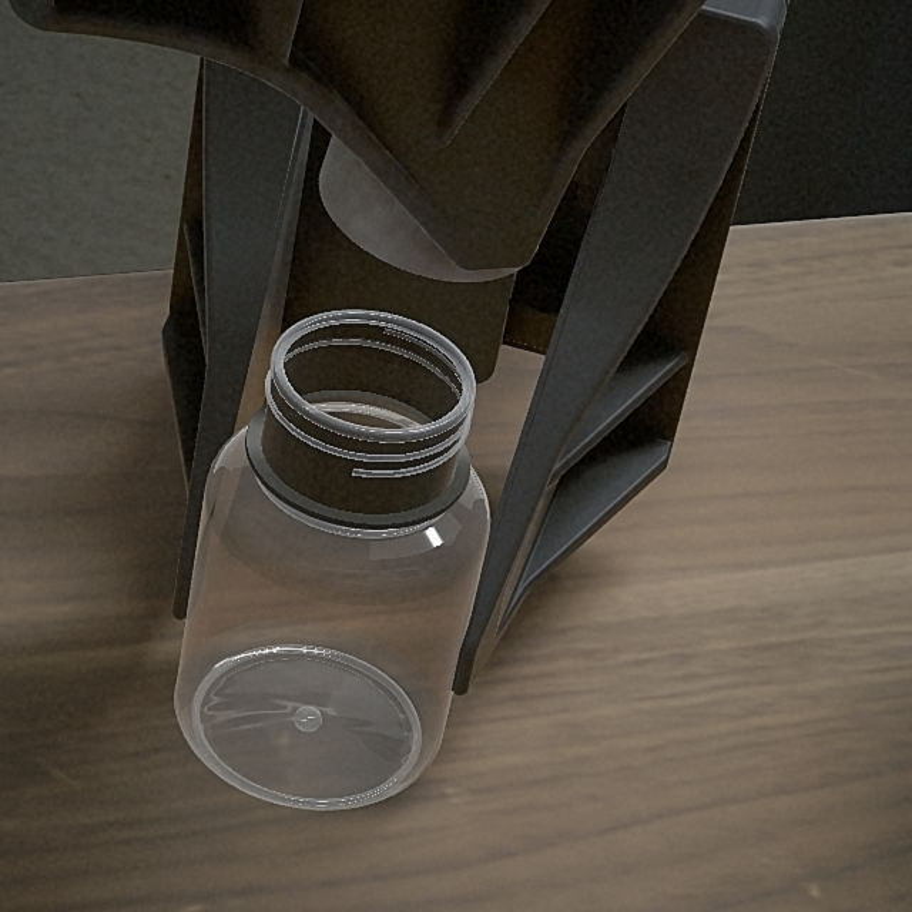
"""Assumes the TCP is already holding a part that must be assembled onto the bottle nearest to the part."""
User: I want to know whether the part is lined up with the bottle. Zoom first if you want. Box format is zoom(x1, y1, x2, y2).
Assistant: zoom(210, 80, 630, 500)
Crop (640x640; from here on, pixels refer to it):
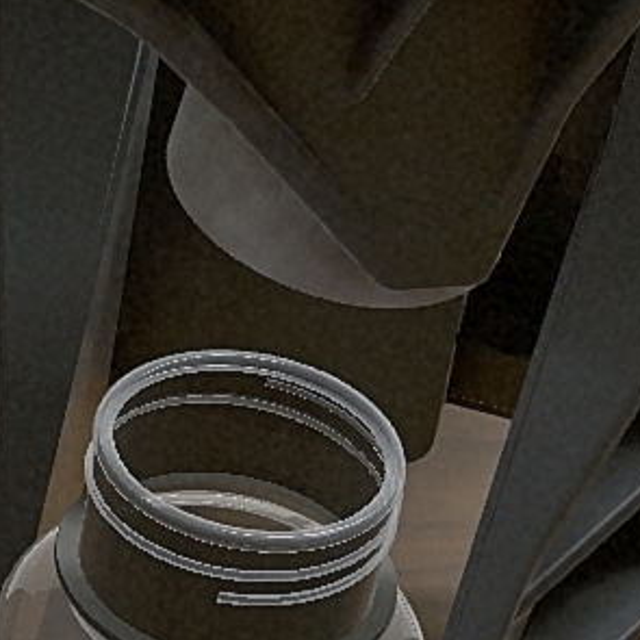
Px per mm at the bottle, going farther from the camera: 5.7
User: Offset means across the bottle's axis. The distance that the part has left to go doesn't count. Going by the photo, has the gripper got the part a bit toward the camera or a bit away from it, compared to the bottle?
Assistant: A bit away from the camera, 24.7 mm.
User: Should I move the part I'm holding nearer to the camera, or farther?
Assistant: I should move it nearer.
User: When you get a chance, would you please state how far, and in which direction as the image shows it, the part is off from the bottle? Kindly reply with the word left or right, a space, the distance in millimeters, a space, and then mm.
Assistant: right 3.6 mm
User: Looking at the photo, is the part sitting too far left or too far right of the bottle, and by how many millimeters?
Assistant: Too far right, 3.6 mm
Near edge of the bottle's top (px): [232, 534]
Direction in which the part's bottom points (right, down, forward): [-0.28, 0.73, 0.63]
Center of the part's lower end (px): [336, 194]
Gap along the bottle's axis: 0.0158 m
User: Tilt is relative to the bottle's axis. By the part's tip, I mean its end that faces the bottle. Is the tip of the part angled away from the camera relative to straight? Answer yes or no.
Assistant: yes
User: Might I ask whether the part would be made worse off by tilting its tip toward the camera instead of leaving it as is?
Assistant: No
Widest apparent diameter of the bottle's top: 317 px
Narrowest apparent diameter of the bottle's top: 186 px
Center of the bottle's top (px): [251, 440]
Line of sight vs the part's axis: 55 degrees
